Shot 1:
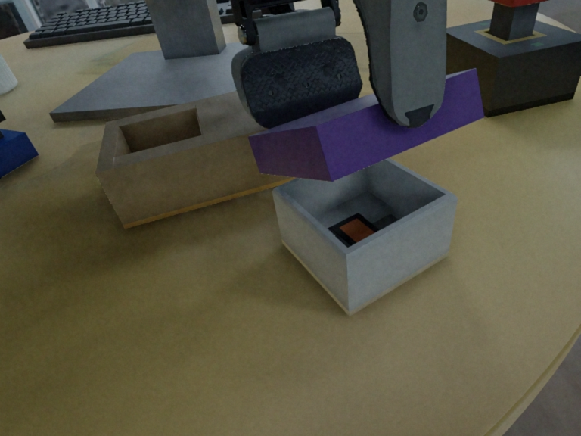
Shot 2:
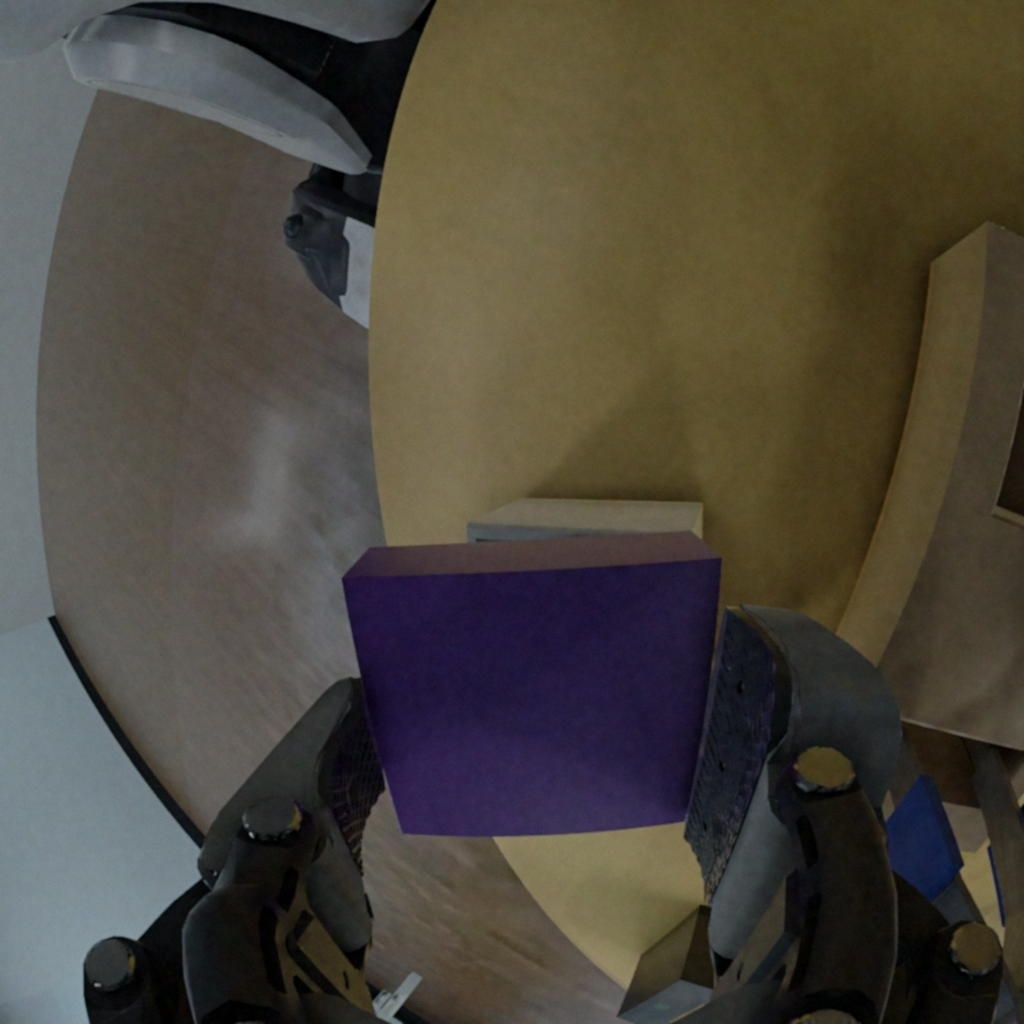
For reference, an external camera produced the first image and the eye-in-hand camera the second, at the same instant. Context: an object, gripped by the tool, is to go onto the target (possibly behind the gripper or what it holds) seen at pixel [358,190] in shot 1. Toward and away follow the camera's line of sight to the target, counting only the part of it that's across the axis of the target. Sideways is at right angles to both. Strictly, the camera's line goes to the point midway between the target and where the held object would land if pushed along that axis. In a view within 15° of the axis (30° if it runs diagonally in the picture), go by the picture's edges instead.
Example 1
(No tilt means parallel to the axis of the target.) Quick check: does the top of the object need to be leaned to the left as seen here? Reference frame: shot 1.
No.

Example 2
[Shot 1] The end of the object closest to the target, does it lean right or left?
It leans right.

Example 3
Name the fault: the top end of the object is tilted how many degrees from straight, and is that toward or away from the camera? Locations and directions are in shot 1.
20.7 degrees away from the camera

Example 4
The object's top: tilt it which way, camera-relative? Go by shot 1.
Toward the camera.

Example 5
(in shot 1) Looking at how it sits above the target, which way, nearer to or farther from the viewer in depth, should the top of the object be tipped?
Toward the viewer
